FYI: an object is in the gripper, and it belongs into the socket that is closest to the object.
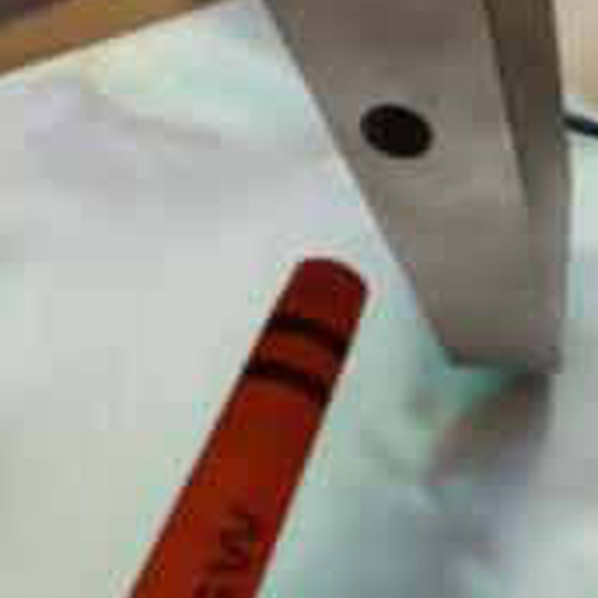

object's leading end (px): (333, 279)
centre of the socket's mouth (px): (396, 133)
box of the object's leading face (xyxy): [295, 254, 370, 302]
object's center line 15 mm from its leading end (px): (269, 423)
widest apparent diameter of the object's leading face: 79 px
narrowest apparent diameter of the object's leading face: 41 px
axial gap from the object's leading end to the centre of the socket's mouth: 25 mm
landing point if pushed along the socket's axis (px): (390, 110)
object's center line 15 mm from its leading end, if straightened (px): (281, 430)

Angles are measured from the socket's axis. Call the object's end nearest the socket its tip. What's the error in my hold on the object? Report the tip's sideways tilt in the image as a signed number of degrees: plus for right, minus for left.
4°

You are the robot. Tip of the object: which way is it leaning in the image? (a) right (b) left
a

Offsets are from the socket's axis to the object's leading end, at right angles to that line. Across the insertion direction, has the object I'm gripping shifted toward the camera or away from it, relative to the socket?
It has shifted toward the camera.

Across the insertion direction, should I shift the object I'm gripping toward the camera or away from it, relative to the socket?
I should shift it away from the camera.

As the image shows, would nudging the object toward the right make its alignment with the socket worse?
No

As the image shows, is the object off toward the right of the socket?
No

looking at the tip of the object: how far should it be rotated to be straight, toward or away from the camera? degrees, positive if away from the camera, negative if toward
-3°
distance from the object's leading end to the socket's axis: 4 mm
